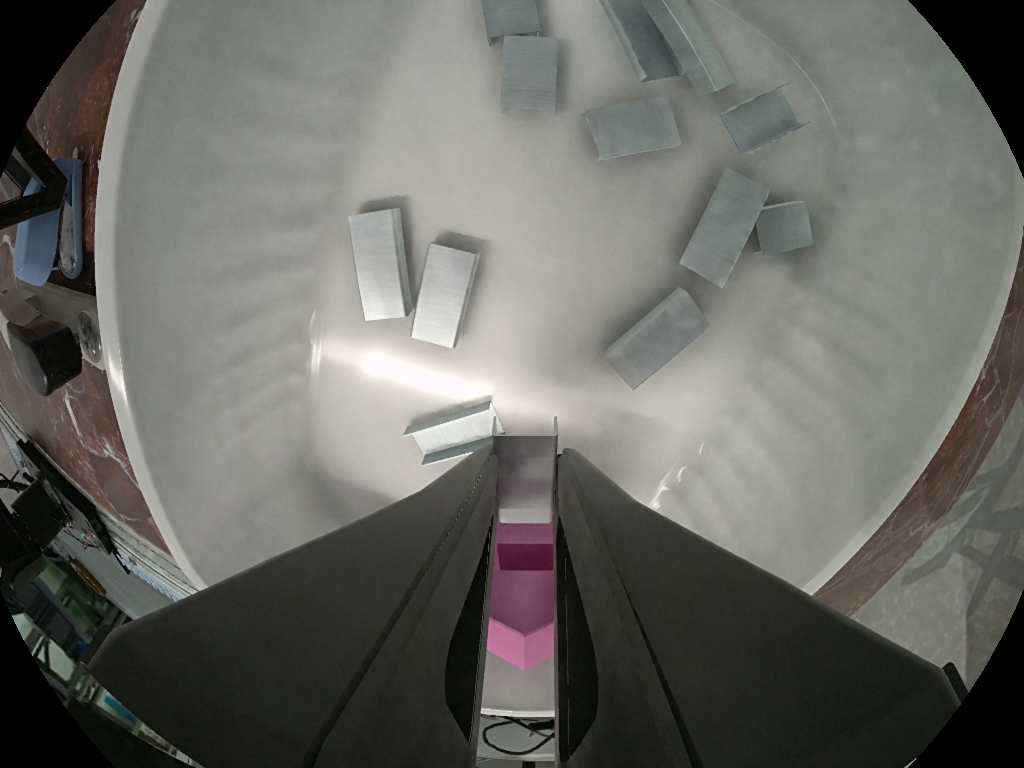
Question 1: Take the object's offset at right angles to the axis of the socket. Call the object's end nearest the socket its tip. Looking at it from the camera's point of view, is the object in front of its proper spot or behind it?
behind

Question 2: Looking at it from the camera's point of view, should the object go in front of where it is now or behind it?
front

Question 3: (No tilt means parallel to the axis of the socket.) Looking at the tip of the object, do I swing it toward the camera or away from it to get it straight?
Toward
